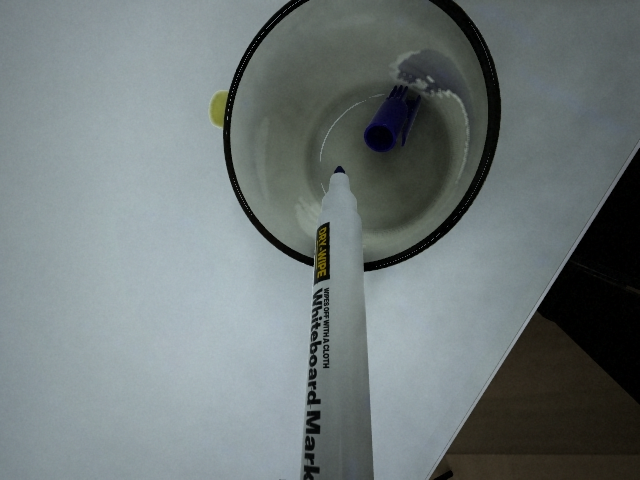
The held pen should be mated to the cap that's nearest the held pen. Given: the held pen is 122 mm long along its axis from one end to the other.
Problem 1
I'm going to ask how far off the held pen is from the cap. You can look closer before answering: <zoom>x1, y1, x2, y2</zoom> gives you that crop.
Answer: <zoom>230, 50, 430, 250</zoom>
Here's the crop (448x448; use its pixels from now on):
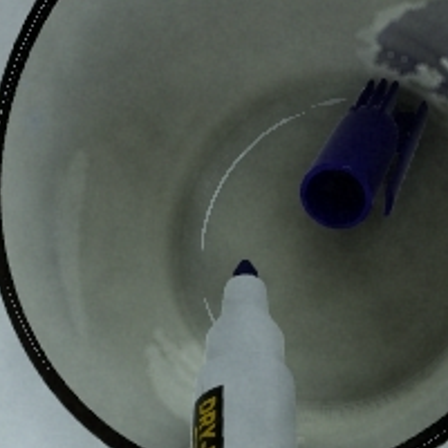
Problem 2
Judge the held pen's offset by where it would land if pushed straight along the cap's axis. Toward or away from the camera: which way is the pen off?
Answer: Toward the camera
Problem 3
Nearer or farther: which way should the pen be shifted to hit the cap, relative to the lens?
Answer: Farther
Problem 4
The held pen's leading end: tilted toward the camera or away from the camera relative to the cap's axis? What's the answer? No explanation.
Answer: Away
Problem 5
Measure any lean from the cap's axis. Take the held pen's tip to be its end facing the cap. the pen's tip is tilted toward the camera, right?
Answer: no
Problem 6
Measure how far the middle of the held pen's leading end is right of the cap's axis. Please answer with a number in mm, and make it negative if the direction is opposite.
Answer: -9.0
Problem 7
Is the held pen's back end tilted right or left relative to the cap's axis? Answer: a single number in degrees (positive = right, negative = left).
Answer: +19.8
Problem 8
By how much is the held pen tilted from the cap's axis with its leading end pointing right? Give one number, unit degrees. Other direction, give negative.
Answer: -19.8
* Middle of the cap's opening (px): [335, 198]
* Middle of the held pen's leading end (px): [245, 262]
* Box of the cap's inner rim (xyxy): [305, 169, 365, 224]
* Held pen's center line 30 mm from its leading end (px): [244, 393]
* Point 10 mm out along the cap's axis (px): [320, 225]
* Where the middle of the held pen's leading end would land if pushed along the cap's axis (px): [307, 158]
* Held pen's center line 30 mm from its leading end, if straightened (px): [172, 383]
